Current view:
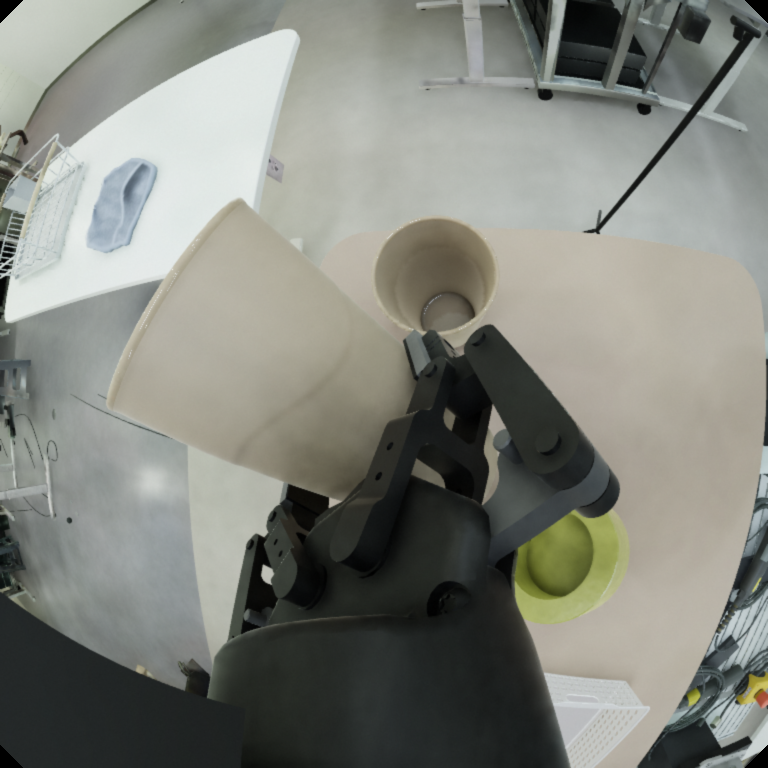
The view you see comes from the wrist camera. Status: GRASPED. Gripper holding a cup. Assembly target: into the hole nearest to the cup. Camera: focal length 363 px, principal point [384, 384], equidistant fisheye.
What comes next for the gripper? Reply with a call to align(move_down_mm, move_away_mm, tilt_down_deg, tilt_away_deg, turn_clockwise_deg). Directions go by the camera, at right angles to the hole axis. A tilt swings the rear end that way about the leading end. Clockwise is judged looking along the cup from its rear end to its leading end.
align(38.2, -15.7, 6, -1, 0)
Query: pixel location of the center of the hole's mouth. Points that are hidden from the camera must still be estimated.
[549, 554]
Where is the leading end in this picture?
[448, 470]
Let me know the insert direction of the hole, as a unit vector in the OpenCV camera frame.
[0.72, 0.40, 0.56]
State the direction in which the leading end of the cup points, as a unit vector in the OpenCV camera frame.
[0.70, 0.49, 0.51]
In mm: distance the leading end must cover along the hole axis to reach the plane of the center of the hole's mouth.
137.6 mm
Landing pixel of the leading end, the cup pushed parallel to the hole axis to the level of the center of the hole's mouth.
[545, 506]
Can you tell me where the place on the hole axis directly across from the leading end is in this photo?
[449, 544]
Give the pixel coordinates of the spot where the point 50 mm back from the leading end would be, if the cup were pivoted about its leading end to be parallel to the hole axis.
[381, 443]
